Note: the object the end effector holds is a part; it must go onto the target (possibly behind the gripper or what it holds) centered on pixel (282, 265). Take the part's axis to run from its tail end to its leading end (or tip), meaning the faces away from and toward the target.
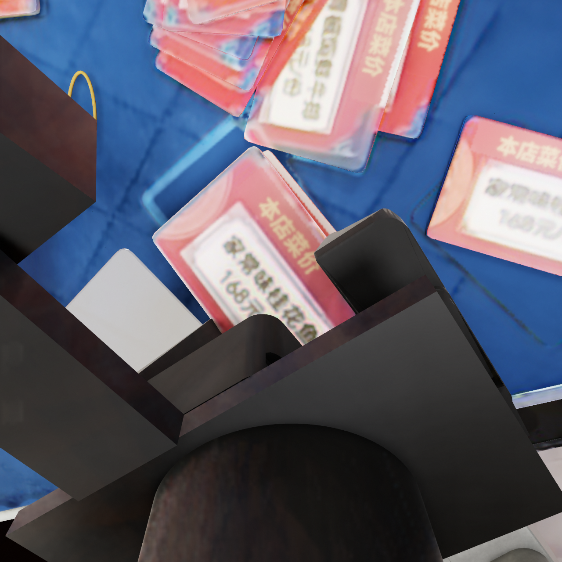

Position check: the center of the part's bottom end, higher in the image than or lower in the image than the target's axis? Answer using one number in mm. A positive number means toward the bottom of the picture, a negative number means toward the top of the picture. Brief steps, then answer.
Leading end at (270, 283), target at (282, 265)
Gap along the axis ≈ 31.4 mm
Pushed straight on, it lands at (280, 273)
Its miss has a component of 8.0 px toward the bottom of the picture
Scale that way ≈ 2.08 px/mm
Offset = 8.0 / 2.08 = 3.8 mm
Final answer: +3.8
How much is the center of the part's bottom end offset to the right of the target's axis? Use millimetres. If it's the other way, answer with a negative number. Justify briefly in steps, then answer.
Leading end at (270, 283), target at (282, 265)
Gap along the axis ≈ 31.4 mm
Pushed straight on, it lands at (280, 273)
Its miss has a component of 2.0 px to the left
Scale that way ≈ 2.07 px/mm
Offset = 2.0 / 2.07 = 1.0 mm
Final answer: -1.0
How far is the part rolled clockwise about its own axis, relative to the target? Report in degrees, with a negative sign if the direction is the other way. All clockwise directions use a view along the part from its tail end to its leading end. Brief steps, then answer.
Across its leading end, its midline runs from (202, 192) to (339, 375)
Matched to the target, that would run from (200, 194) to (342, 373)
So it's rolled about 2° clockwise
Final answer: +2
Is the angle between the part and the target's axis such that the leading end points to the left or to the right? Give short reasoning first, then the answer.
Leading end at (270, 283)
10 mm back along its center line: (263, 287)
If it were straight, that would be at (267, 286)
The difference has a component of 3.1 px to the left
At about 2.54 px/mm, that's 3.1 / 2.54 = 1.2 mm
Its tail end leans asin(1.2 / 10) = 7° that way, so its leading end points to the right
Final answer: Right
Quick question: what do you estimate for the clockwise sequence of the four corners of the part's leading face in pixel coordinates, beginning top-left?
(153, 236), (256, 144), (401, 335), (283, 411)
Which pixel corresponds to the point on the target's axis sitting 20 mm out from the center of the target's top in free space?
(276, 270)
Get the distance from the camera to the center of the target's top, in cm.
21.4 cm
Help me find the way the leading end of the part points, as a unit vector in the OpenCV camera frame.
[0.24, -0.15, 0.96]
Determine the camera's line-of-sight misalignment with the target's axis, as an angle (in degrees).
9 deg
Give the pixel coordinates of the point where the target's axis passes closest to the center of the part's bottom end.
(273, 273)
